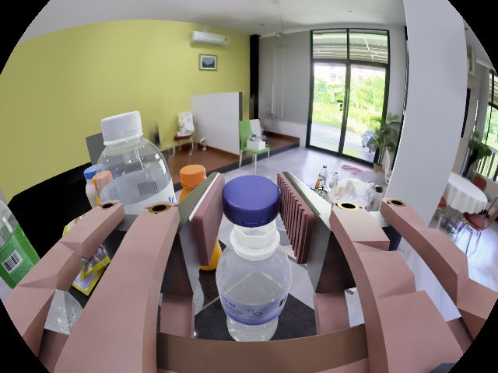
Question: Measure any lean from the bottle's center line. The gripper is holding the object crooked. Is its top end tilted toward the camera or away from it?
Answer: toward

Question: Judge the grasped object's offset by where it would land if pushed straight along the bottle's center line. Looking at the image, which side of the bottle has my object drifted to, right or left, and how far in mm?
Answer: Left, 3 mm

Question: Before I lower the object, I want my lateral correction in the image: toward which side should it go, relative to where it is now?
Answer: The right.

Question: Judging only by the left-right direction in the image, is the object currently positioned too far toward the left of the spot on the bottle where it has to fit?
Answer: Yes
